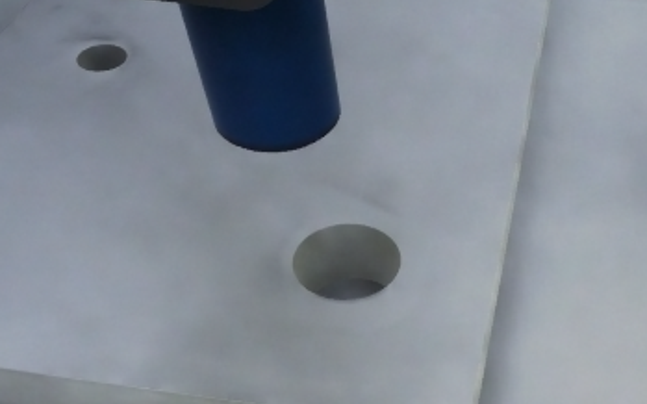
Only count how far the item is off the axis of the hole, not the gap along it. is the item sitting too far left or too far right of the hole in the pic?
too far left

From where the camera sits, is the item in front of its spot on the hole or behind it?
in front

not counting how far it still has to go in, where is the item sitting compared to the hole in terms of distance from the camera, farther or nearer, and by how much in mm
nearer, 6 mm
